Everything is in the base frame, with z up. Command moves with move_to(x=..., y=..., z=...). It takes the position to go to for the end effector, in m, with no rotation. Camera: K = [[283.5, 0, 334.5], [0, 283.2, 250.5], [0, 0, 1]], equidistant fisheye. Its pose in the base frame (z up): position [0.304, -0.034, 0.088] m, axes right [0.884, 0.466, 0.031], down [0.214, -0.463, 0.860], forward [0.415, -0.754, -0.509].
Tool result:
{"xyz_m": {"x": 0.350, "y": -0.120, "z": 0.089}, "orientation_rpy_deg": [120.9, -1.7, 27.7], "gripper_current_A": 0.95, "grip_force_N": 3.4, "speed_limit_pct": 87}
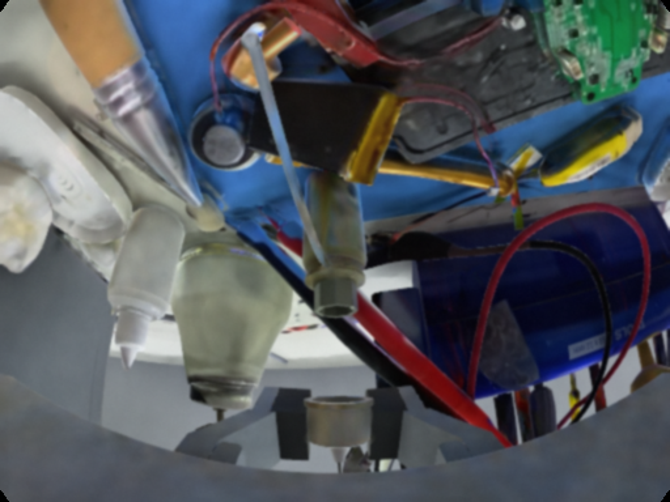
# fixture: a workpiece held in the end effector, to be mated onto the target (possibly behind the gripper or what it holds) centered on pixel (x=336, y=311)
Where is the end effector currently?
{"x": 0.350, "y": -0.120, "z": 0.089}
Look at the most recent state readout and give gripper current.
0.95 A
